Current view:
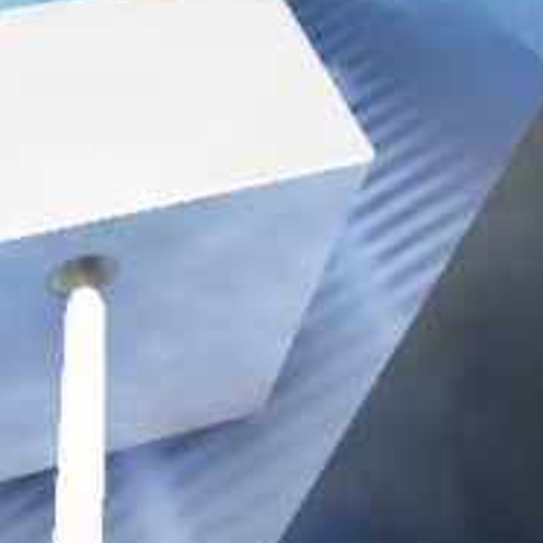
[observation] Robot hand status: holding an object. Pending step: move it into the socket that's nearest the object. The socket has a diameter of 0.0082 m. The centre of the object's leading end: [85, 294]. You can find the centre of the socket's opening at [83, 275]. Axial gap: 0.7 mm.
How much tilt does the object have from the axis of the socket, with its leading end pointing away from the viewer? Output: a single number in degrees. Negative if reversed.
4
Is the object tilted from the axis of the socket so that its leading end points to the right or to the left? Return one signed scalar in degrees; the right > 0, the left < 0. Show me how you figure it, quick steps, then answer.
Leading end at [85, 294]
30 mm back along its center line: [78, 533]
If it were straight, that would be at [161, 524]
The difference has a component of 81.2 px to the left
At about 9.31 px/mm, that's 81.2 / 9.31 = 8.7 mm
Its back end leans asin(8.7 / 30) = 17° that way, so its leading end points to the right
Answer: 17
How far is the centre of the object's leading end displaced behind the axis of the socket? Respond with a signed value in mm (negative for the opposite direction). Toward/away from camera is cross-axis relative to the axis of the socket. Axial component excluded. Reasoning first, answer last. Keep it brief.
Leading end at [85, 294], socket at [83, 275]
Gap along the axis ≈ 0.7 mm
Pushed straight in, it lands at [84, 290]
Its miss has a component of 14.2 px away from the viewer
Scale that way ≈ 4.02 px/mm
Offset = 14.2 / 4.02 = 3.5 mm
Answer: 3.5
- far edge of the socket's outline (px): [88, 291]
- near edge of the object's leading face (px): [83, 285]
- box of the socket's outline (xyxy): [50, 256, 115, 294]
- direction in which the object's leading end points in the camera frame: [0.02, -0.81, 0.58]
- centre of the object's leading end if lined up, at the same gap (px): [84, 280]
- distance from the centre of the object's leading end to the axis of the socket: 3.6 mm
